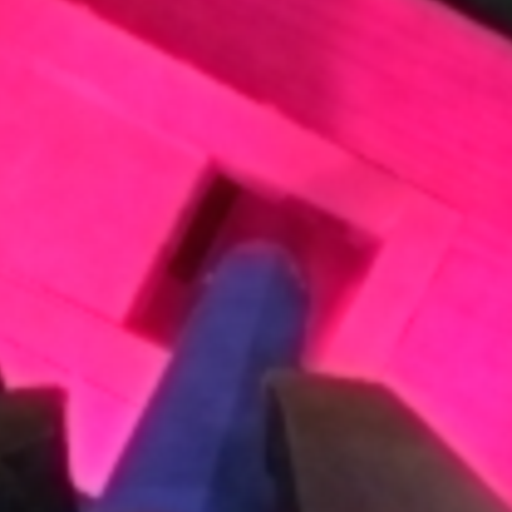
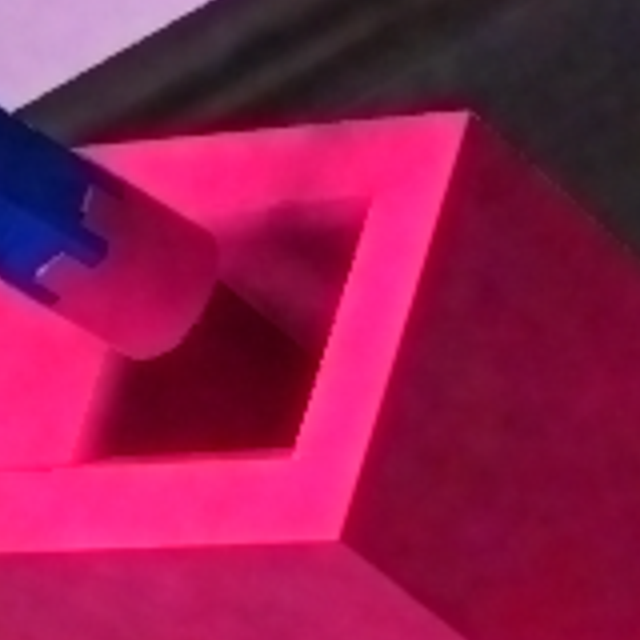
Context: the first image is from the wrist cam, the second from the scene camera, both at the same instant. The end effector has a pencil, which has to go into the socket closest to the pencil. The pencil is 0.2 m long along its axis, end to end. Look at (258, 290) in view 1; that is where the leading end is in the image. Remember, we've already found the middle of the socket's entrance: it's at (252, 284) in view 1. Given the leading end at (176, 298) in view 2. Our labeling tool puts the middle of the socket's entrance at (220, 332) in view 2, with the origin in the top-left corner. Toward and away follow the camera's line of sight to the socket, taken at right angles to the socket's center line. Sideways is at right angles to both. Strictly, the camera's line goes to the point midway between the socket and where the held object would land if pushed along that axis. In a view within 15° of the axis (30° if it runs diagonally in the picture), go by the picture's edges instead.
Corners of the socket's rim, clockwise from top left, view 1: (213, 155), (379, 243), (290, 411), (124, 325)
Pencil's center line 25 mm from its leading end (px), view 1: (250, 314)
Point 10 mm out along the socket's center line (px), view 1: (265, 297)
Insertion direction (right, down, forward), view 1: [-0.09, -0.14, 0.99]
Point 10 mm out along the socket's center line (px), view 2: (135, 263)
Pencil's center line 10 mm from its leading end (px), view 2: (72, 235)
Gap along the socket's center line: 5 mm
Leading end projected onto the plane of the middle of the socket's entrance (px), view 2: (219, 332)
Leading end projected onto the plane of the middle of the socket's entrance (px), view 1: (251, 284)
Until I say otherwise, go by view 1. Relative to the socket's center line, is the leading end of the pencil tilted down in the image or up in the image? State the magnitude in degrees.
2° down
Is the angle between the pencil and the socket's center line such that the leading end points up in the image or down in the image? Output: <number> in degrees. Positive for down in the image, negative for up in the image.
2
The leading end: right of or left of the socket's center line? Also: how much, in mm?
0 mm
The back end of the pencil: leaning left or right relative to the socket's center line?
Left
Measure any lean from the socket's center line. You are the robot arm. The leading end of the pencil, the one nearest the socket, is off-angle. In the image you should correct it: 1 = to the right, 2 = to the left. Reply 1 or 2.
2
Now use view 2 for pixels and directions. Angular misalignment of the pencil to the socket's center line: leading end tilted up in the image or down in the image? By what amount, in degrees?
7° up
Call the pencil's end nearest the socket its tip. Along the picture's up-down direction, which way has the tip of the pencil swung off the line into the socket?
Upward
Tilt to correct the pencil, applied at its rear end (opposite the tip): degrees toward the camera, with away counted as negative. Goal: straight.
7°
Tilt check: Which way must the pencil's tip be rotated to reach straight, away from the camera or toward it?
The tip must be rotated 7° away from the camera.
